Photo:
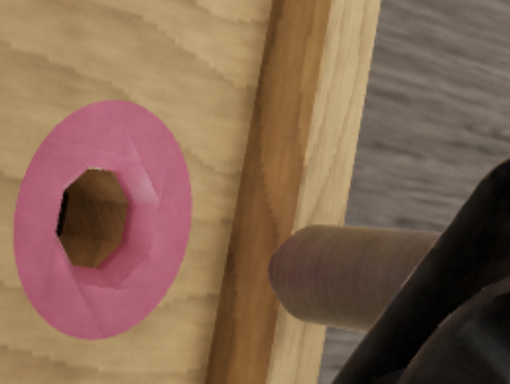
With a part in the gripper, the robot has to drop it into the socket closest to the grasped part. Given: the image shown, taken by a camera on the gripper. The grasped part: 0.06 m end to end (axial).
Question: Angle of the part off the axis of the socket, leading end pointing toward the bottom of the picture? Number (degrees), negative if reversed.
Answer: +1.1
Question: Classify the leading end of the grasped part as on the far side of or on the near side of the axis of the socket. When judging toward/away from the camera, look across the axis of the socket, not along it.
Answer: Near side
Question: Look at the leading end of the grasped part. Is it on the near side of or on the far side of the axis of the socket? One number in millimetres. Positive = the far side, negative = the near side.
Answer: -0.8
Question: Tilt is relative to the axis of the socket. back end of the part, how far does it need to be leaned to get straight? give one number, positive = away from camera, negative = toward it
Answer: +22.8°
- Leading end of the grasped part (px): (294, 271)
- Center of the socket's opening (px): (108, 219)
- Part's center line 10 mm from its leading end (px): (356, 278)
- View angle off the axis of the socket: 44.7°
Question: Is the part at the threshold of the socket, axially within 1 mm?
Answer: No
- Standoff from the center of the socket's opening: 22.9 mm
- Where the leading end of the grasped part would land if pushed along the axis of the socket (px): (98, 241)
